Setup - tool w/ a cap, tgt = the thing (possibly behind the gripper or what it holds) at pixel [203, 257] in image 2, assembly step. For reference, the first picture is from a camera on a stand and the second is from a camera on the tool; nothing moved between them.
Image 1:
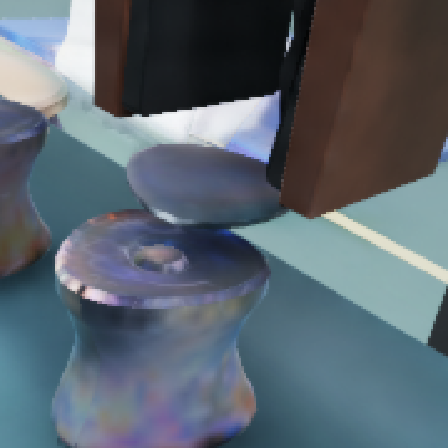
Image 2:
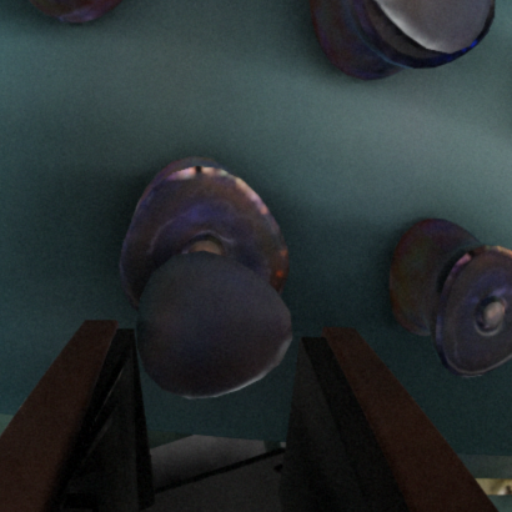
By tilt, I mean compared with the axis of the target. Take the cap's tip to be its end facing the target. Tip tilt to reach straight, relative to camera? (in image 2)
2° toward the camera.
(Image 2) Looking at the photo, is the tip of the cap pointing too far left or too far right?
It's pointing too far right.
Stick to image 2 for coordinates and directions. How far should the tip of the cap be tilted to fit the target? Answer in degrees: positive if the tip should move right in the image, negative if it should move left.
-3°
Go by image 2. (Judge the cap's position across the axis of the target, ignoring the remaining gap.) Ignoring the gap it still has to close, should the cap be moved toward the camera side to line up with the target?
Yes
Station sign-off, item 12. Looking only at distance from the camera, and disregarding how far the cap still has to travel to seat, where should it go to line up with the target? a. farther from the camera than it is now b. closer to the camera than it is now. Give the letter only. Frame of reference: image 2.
b
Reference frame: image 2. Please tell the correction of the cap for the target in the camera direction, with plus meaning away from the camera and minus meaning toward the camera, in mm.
-7.8 mm
